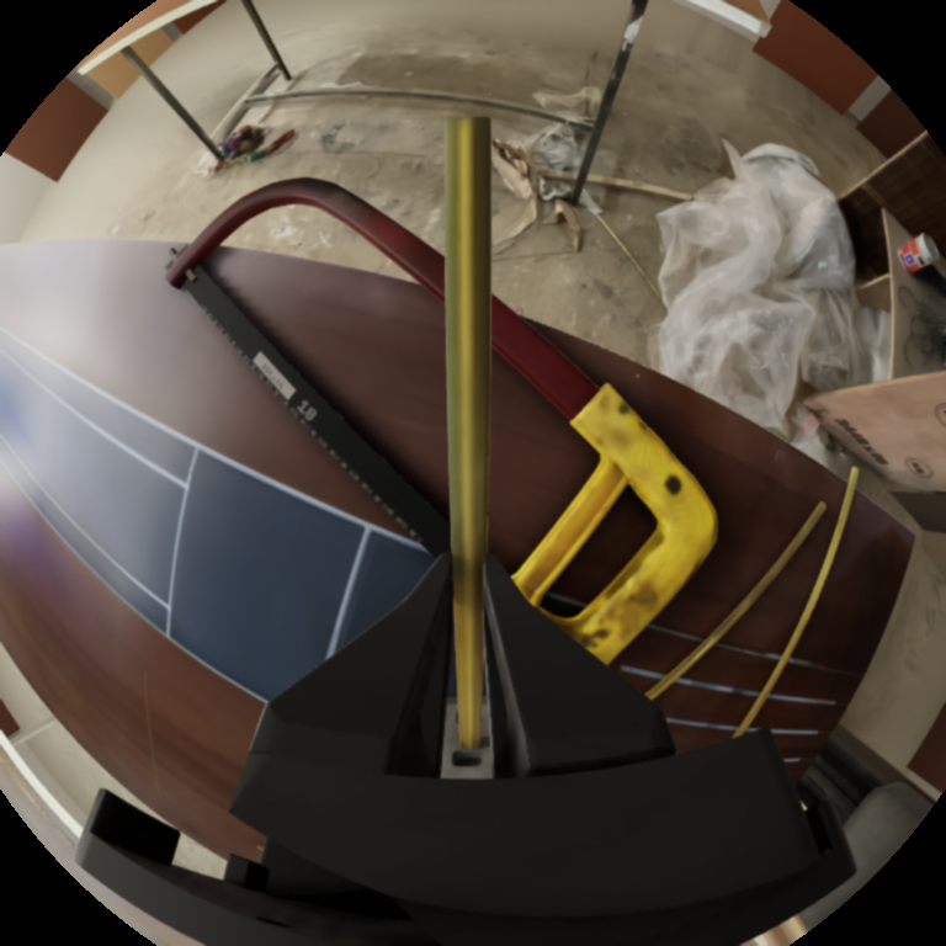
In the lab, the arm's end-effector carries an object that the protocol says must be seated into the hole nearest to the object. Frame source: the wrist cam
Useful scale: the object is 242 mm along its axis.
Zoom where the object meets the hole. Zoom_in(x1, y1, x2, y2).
zoom_in(410, 670, 540, 800)
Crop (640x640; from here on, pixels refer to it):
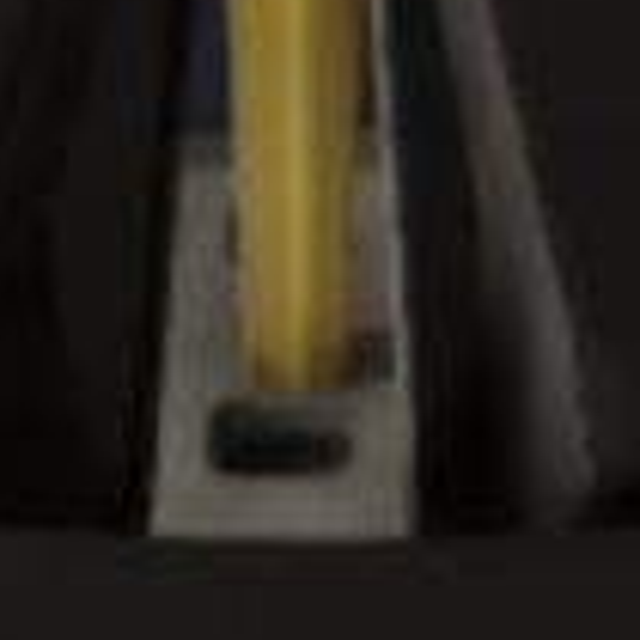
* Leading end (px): (294, 370)
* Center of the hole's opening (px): (279, 435)
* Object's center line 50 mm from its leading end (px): (292, 143)
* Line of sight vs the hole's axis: 25 degrees
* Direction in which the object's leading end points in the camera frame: [0.00, 0.90, 0.44]
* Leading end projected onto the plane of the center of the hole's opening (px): (296, 378)
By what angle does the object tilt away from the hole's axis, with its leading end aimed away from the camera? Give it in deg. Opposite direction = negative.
3
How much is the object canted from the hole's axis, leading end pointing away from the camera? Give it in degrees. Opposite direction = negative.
3
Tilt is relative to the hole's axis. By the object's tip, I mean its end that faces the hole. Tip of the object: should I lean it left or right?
Right.
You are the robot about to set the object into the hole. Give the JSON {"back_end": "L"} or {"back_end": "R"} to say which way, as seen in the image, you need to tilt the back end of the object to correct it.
{"back_end": "L"}
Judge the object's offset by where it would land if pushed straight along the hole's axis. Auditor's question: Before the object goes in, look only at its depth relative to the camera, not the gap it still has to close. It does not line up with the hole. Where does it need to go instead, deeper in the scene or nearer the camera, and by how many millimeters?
Nearer the camera, 6 mm
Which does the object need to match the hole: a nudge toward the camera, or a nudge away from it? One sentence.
It needs a nudge toward the camera.
